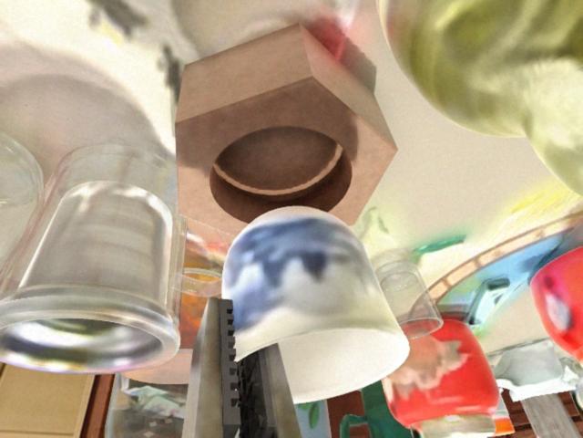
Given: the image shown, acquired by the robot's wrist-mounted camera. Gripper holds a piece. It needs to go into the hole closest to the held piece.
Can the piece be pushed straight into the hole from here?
No. Tilt the piece's back end 3.3° left and 4.6° away from the camera, pivoting on its leading end. Shift the piece 13.2 mm toward the camera. Then slide it straight in.
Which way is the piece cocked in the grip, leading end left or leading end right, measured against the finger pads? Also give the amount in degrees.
2.9° left
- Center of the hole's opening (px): (281, 184)
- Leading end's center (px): (289, 238)
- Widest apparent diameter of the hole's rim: 143 px
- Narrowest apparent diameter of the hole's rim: 100 px
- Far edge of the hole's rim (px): (286, 226)
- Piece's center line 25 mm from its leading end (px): (298, 287)
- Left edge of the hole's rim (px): (211, 192)
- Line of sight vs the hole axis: 46.3°
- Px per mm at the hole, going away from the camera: 1.6
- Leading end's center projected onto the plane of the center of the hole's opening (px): (285, 203)
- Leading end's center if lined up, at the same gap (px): (285, 219)
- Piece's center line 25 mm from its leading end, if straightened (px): (295, 290)
